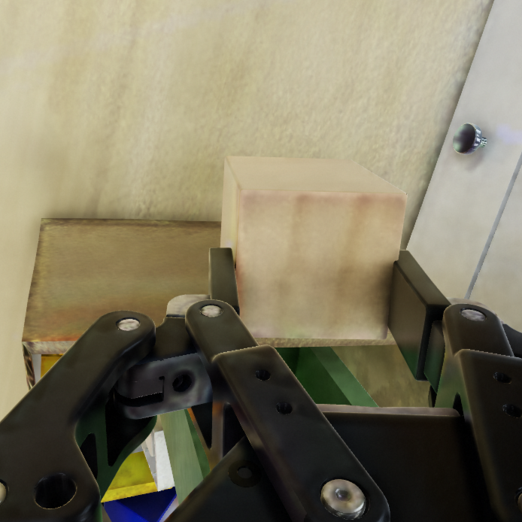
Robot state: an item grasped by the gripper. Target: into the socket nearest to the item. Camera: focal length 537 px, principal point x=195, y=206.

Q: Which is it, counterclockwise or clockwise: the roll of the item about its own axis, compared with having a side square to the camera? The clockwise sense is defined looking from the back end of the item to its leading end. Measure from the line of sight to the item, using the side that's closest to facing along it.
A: counterclockwise

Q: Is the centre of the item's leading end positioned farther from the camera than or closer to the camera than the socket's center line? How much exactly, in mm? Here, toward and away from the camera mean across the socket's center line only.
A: closer, 4.4 mm

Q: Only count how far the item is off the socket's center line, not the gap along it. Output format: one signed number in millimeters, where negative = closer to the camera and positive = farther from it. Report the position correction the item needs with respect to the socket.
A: 4.4

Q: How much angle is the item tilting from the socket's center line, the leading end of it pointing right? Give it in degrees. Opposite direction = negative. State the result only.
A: 3.3

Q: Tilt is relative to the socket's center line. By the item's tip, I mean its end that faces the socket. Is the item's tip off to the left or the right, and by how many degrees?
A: The right, 3.3°

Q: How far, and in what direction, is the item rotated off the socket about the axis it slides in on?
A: 10.0 degrees clockwise

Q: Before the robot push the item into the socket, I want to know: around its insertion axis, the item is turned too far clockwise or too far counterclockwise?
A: Too far clockwise
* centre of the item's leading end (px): x=292, y=301
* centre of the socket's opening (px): x=267, y=375
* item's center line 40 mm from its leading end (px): x=302, y=190
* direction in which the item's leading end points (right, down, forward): [-0.03, 0.96, 0.27]

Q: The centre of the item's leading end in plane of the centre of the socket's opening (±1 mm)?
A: no
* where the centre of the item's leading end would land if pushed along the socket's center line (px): x=279, y=384
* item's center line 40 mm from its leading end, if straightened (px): x=309, y=191
